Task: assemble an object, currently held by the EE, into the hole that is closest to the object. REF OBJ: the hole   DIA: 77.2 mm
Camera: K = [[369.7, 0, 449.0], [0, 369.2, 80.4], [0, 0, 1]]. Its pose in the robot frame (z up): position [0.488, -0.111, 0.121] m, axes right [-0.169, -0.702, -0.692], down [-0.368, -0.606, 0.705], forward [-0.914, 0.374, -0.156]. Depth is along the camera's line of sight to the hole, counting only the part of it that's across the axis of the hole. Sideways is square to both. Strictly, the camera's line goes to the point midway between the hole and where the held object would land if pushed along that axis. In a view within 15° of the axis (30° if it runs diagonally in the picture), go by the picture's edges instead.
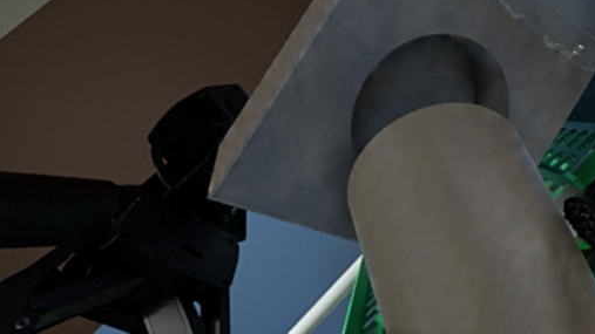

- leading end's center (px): (441, 181)
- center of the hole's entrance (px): (438, 119)
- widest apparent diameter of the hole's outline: 175 px
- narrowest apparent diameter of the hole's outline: 147 px
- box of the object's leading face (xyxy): [348, 102, 522, 247]
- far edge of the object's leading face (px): (487, 221)
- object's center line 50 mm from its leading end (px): (488, 295)
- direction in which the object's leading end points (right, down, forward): [-0.30, -0.43, 0.85]
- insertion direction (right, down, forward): [-0.44, -0.24, 0.86]
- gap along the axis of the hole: 19 mm
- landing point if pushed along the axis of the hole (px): (423, 161)
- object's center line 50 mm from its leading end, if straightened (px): (513, 263)

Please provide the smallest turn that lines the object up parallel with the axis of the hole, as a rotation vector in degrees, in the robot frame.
[11, 8, 3]

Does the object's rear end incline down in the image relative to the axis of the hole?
yes

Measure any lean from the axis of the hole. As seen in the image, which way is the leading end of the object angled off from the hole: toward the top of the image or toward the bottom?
top

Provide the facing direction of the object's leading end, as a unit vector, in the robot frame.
[-0.57, 0.79, -0.23]

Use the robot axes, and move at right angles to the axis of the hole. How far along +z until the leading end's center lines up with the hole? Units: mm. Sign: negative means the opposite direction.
-18
